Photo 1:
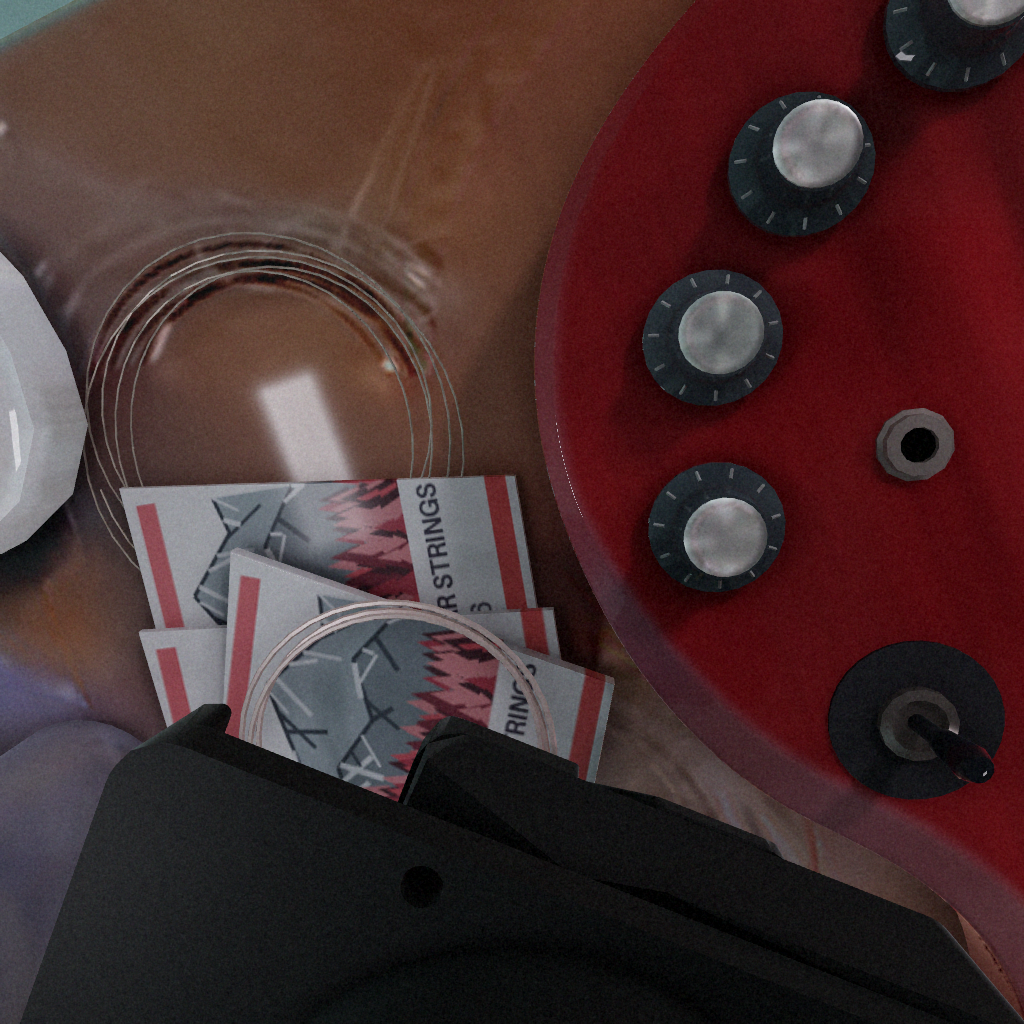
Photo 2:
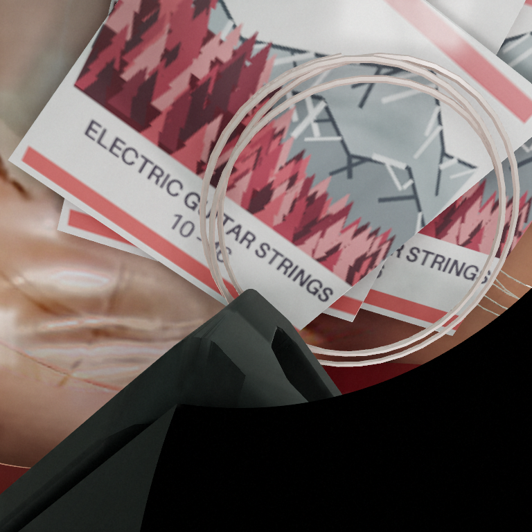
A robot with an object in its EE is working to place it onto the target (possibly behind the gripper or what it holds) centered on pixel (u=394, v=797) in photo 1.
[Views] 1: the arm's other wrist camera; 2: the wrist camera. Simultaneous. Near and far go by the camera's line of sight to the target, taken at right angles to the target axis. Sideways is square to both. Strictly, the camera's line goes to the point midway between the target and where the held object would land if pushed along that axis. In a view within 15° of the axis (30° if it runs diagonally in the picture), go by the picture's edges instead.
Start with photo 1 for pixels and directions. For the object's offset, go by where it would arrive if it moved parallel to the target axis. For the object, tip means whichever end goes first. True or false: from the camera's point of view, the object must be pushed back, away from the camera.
True
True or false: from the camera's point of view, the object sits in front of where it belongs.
True
